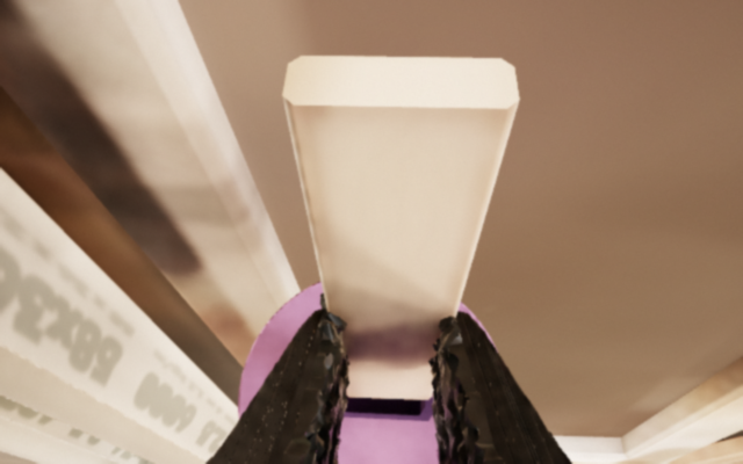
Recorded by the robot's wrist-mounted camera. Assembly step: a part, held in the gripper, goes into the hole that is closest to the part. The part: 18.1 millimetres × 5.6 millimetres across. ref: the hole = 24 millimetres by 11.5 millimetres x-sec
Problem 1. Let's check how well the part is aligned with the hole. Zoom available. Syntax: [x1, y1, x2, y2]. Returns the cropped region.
[240, 194, 510, 464]
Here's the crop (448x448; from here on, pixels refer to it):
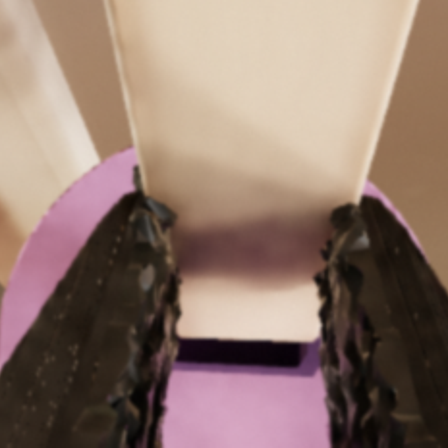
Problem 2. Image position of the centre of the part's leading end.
(246, 316)
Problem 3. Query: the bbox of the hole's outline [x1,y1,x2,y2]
[127, 276, 307, 368]
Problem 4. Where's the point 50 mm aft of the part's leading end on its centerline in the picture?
(254, 124)
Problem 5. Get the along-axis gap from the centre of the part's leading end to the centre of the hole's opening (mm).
11.2 mm
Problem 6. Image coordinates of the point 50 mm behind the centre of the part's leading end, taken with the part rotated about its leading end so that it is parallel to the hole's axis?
(243, 124)
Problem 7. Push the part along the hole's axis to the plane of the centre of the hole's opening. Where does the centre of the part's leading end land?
(247, 341)
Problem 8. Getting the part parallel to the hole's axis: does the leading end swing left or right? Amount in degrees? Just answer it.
Right, 1 deg
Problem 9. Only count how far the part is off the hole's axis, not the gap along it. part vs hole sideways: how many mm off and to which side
3.6 mm, right
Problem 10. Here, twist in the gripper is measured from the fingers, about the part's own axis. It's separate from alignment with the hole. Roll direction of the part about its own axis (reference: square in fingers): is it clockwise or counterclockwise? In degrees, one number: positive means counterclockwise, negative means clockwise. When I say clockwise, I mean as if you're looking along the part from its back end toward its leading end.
-1
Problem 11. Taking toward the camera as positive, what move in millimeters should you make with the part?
-3.0 mm
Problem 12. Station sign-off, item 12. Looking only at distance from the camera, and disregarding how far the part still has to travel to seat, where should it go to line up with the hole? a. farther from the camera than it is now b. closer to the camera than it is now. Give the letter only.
a
